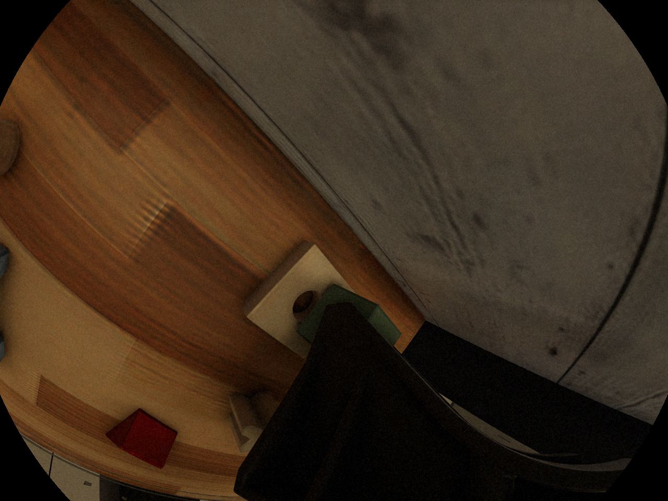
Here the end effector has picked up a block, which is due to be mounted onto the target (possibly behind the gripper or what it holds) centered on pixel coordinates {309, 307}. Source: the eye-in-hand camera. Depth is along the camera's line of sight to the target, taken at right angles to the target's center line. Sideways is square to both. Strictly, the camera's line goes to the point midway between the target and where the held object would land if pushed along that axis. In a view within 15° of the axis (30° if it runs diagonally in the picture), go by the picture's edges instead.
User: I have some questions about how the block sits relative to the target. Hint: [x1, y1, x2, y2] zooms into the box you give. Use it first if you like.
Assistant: [200, 200, 420, 420]
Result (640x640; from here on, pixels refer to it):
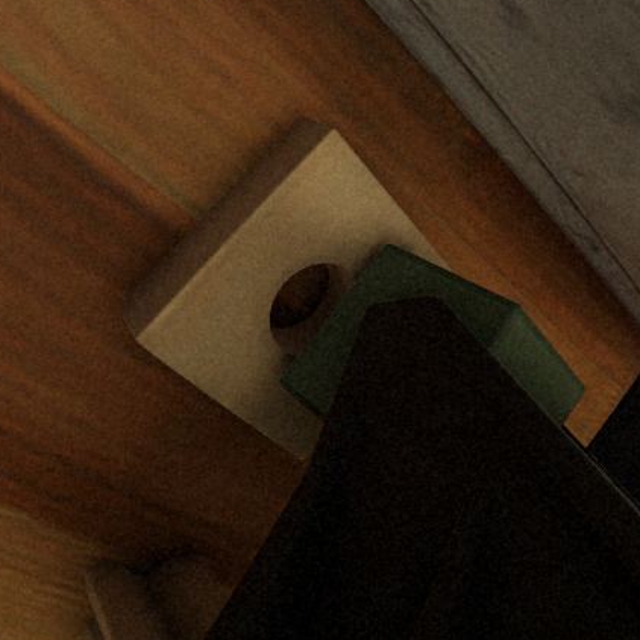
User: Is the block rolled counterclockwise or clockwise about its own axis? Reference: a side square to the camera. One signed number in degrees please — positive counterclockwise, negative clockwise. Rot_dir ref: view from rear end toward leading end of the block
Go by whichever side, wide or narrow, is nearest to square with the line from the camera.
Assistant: -5
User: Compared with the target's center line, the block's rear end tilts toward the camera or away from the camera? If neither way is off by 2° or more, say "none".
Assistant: away
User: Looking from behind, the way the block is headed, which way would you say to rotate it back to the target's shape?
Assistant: Clockwise.
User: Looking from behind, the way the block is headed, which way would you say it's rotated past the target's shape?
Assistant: Counterclockwise.
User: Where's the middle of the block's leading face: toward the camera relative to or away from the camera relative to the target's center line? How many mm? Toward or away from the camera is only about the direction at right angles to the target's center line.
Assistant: away, 13.5 mm
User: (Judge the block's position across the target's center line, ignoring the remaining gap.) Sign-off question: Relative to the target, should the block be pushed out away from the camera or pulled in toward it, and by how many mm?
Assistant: In toward the camera, 13.5 mm
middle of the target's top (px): x=318, y=311
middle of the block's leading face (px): x=378, y=351
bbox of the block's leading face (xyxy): [272, 238, 466, 448]
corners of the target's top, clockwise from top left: x=334, y=126, x=466, y=283, x=307, y=463, x=134, y=341
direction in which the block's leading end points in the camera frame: [-0.61, -0.20, 0.76]
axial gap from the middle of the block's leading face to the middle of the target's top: 2.4 mm
